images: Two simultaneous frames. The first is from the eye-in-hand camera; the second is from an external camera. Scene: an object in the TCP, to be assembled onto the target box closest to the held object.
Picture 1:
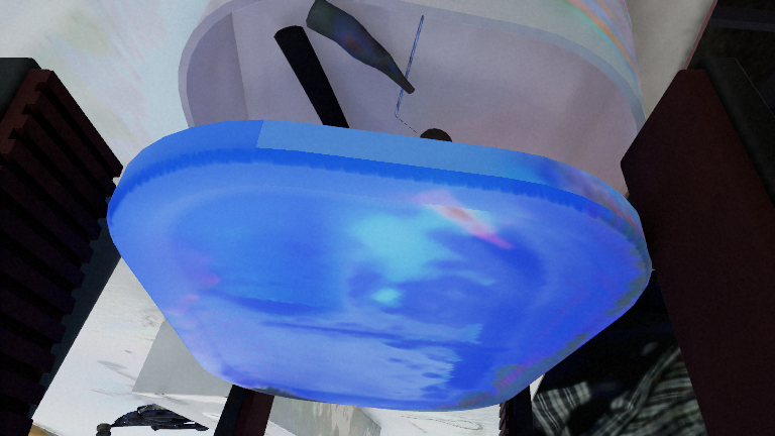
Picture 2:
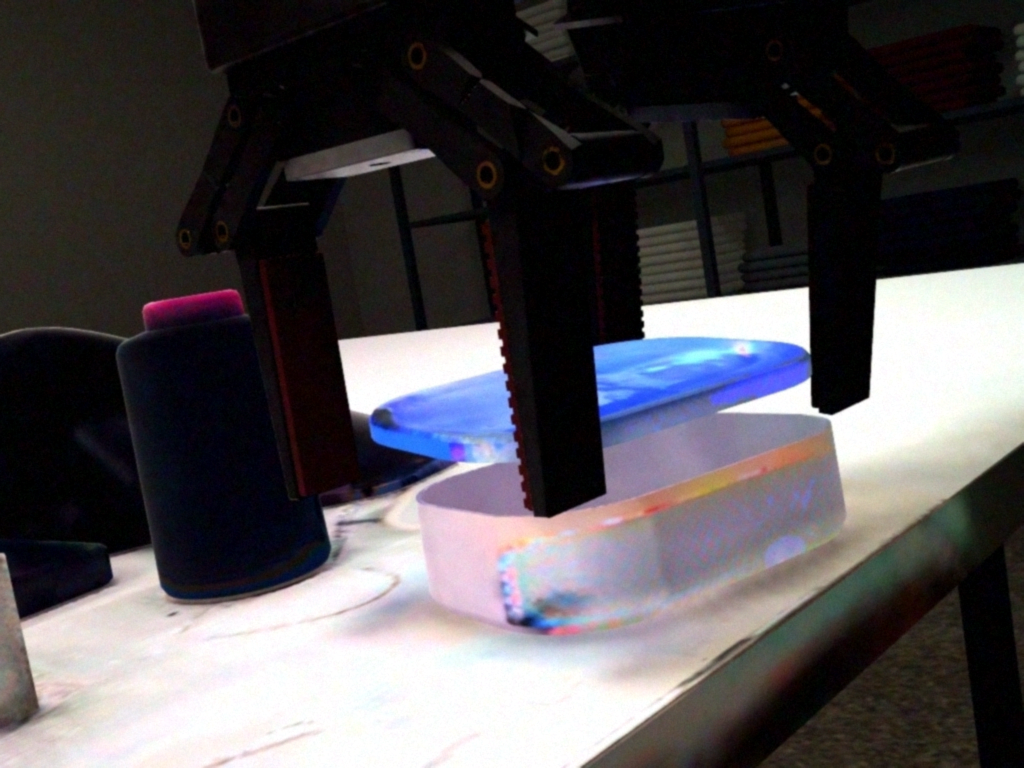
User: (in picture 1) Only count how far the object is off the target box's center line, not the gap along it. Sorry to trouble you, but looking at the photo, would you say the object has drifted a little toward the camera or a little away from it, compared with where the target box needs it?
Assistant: away
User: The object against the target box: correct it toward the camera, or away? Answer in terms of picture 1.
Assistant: toward the camera
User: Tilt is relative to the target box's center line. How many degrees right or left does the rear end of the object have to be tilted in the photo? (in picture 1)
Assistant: 5° left.
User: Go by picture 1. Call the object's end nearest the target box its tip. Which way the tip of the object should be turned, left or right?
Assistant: It should be turned to the right.
